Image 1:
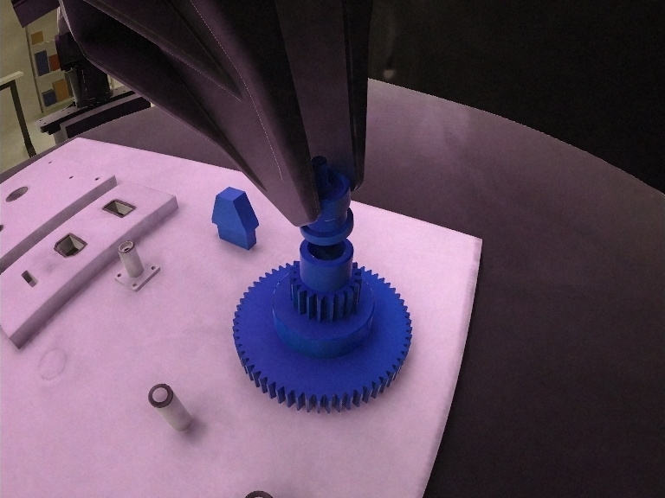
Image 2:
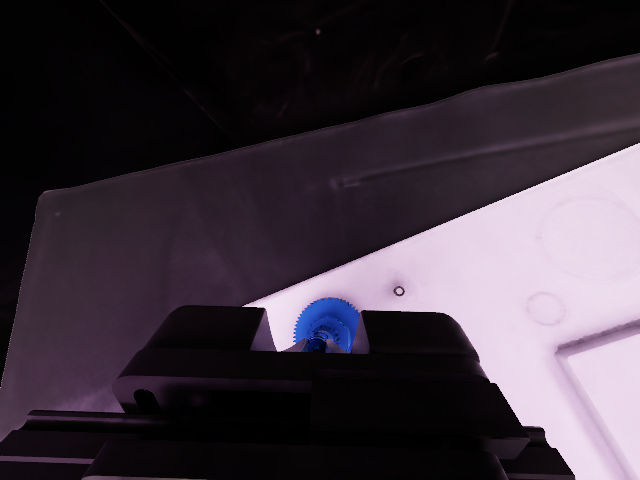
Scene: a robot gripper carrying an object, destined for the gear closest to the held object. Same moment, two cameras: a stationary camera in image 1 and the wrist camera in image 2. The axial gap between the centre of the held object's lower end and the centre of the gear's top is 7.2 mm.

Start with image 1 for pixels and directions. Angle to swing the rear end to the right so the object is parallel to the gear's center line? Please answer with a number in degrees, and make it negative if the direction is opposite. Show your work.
Leading end at (326, 225)
20 mm back along its center line: (319, 167)
If it were straight, that would be at (329, 157)
The difference has a component of 9.7 px to the left
At about 4.35 px/mm, that's 9.7 / 4.35 = 2.2 mm
Its rear end leans asin(2.2 / 20) = 6° that way, so its leading end points to the right
=> 6
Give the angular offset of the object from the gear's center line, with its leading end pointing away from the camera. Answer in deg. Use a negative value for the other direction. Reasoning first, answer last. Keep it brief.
If it were straight, the object would be seen about 54° from end-on
It's seen about 42° from end-on
Its rear end leans 54 - 42 = 12° nearer to the camera, so its leading end points further from the camera
=> 12
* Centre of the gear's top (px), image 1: (326, 247)
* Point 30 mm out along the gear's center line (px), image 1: (331, 147)
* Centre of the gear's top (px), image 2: (319, 344)
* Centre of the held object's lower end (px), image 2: (317, 346)
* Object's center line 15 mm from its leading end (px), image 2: (316, 349)
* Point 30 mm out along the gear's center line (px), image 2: (307, 353)
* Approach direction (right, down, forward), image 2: [0.24, 0.22, 0.95]
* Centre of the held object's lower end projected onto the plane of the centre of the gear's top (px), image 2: (319, 344)
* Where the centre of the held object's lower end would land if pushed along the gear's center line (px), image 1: (325, 246)
